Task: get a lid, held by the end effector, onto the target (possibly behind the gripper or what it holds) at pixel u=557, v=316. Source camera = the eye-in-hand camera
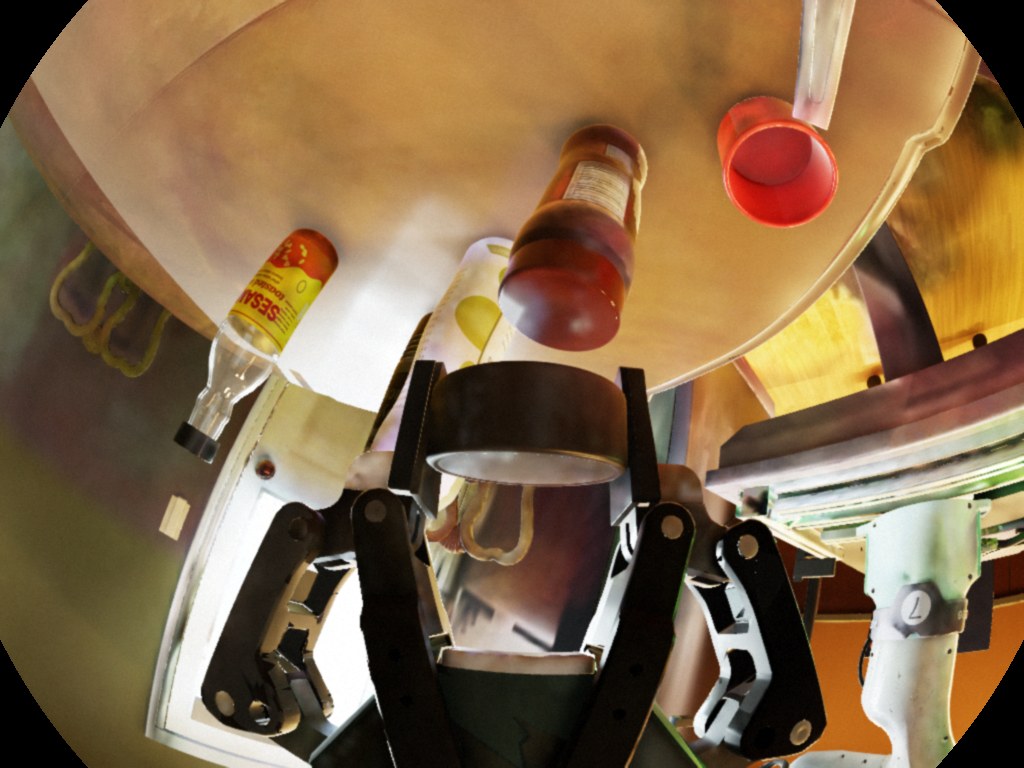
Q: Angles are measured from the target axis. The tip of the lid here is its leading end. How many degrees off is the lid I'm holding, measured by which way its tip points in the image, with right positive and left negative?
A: -15°
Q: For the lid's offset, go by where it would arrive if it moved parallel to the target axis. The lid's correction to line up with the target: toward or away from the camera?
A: Away
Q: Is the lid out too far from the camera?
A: No
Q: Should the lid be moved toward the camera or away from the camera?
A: away from the camera
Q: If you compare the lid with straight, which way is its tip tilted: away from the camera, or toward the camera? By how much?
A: Toward the camera, 5 degrees
